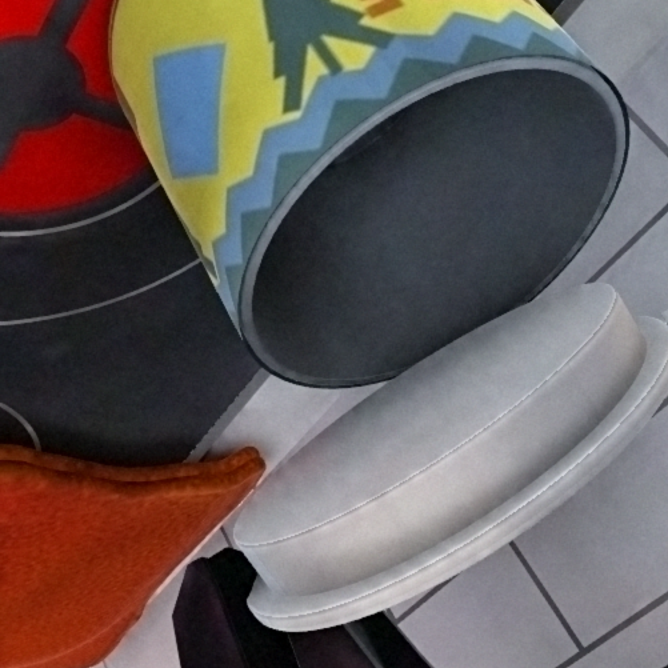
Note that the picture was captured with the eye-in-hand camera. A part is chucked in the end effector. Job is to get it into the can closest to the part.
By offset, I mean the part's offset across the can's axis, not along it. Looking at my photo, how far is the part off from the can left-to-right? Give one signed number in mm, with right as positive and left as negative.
-14.6 mm
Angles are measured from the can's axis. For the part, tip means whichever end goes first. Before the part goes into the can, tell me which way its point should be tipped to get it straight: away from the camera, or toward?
Away
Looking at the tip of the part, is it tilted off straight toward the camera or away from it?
Toward
